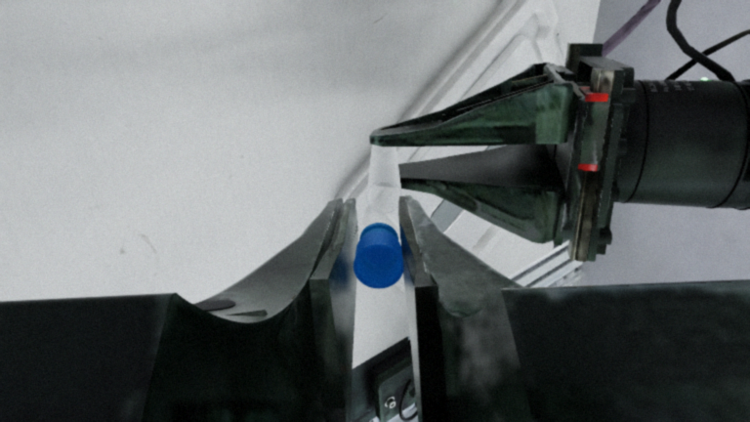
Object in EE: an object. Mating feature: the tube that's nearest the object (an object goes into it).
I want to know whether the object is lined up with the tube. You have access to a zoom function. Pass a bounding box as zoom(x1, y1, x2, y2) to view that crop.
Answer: zoom(300, 150, 430, 280)
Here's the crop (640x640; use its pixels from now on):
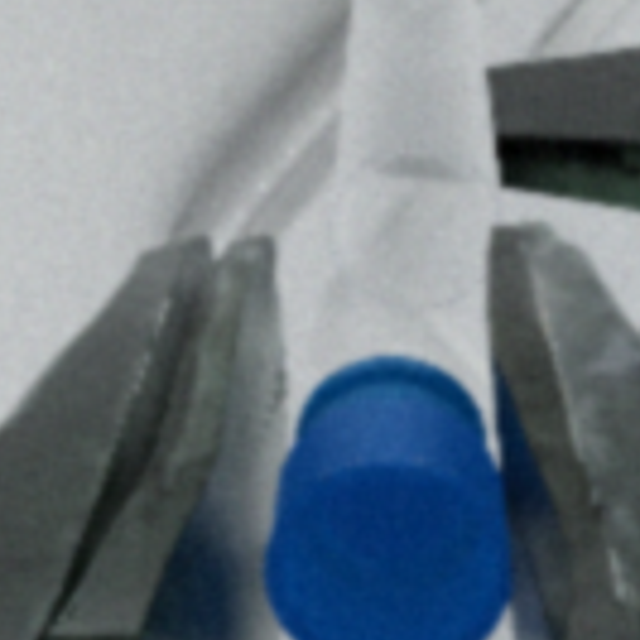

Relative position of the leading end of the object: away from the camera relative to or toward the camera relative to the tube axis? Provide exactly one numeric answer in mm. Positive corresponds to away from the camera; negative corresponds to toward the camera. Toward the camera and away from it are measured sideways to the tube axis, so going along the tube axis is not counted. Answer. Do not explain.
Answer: 2

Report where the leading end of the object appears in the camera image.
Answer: (391, 431)

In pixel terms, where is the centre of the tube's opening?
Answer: (417, 230)

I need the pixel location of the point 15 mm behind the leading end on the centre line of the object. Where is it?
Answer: (389, 558)

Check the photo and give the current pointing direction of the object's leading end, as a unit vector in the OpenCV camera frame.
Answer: [0.01, -0.39, 0.92]

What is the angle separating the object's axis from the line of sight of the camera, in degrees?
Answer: 26°

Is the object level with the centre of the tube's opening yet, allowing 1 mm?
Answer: No

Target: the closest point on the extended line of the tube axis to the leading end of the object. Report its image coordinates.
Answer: (419, 399)

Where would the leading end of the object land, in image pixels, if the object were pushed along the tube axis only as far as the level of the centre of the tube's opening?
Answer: (393, 258)

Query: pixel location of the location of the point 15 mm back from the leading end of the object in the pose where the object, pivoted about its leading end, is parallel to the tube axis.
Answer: (389, 551)
